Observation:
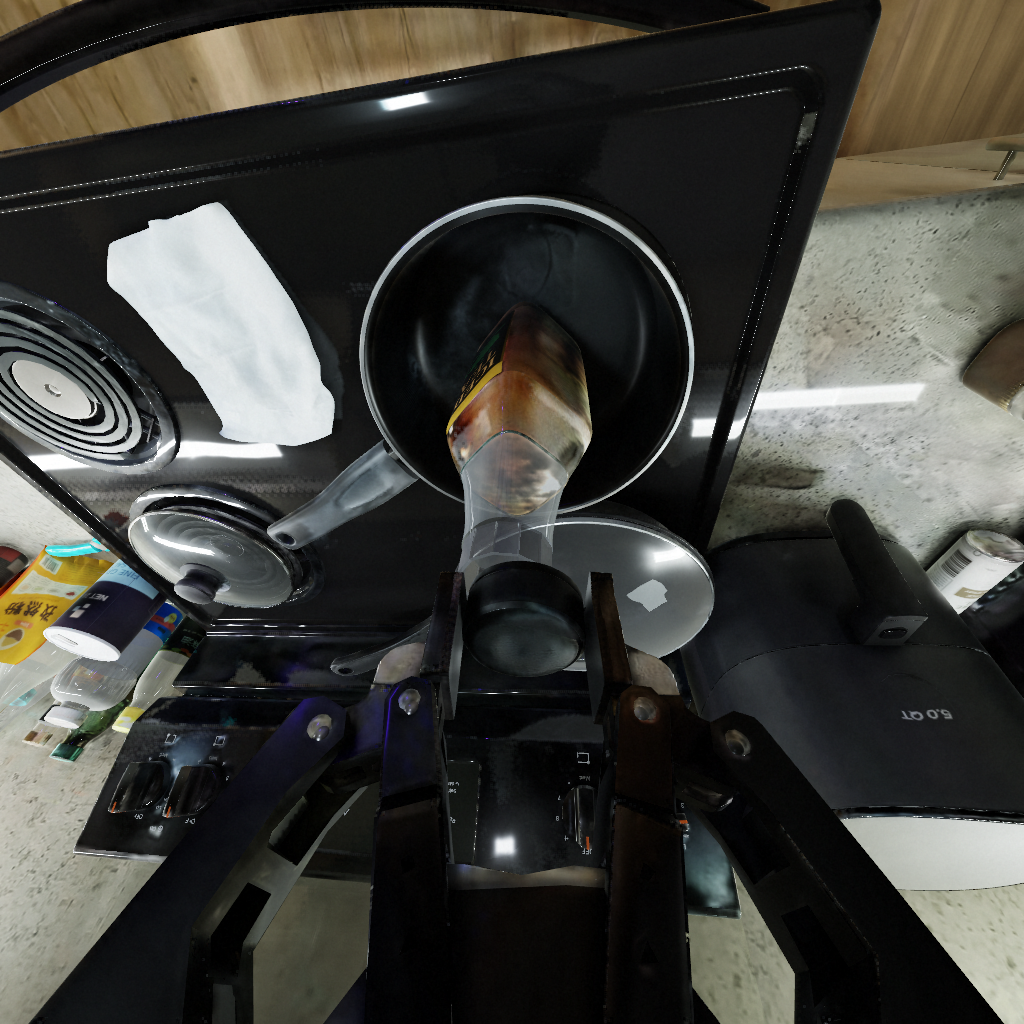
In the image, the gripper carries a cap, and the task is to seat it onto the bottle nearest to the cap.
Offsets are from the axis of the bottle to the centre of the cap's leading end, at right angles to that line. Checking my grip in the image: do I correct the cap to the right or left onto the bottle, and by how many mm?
Left, 8.1 mm
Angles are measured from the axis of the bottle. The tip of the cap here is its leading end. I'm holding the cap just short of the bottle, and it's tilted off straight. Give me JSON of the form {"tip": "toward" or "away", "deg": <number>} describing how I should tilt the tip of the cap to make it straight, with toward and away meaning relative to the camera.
{"tip": "toward", "deg": 8}
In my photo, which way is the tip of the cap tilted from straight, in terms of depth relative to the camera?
Away from the camera
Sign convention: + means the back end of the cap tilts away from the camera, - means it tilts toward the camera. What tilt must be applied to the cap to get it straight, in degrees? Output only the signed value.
+8
